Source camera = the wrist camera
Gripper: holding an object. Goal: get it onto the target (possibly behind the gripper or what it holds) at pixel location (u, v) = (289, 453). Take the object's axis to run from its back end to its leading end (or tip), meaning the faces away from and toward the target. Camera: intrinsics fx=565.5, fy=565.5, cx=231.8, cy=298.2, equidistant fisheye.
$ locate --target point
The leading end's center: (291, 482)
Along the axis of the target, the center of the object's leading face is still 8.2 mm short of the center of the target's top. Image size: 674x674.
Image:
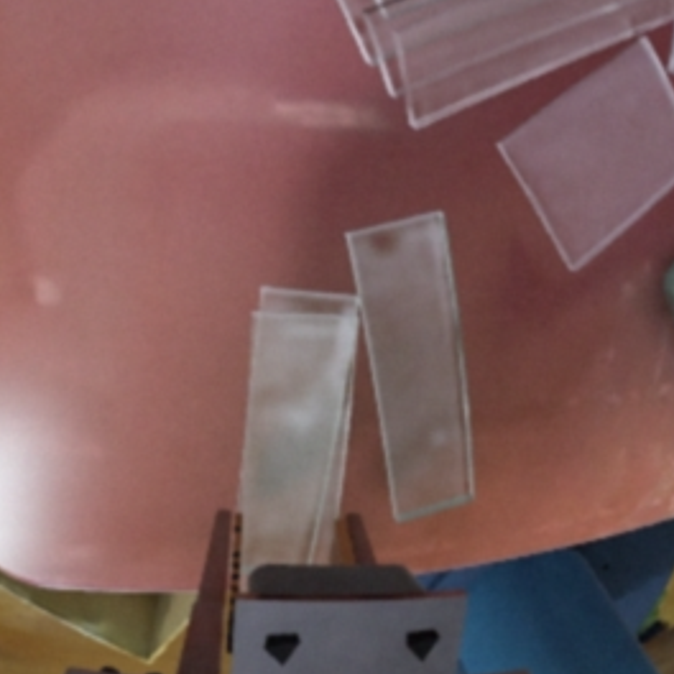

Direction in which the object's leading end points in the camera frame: [0.03, -0.14, 0.99]
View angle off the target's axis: 31 degrees
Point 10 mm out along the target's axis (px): (292, 472)
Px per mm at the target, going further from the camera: 3.0
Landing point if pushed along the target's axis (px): (289, 467)
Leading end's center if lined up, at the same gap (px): (292, 469)

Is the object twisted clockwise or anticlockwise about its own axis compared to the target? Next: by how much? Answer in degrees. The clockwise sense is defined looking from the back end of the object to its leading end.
Anticlockwise, 3 degrees

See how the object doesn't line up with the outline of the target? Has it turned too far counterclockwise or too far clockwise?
counterclockwise

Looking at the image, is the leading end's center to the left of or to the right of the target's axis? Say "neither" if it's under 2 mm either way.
neither

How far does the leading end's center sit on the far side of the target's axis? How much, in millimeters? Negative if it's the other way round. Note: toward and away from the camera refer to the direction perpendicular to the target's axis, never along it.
4.4

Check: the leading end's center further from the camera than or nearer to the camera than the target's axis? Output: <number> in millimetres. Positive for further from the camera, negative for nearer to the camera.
4.4

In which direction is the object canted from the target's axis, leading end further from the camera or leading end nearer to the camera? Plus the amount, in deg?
Further, 7 degrees

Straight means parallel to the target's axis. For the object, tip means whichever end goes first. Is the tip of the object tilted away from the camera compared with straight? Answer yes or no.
yes
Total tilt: 7 degrees
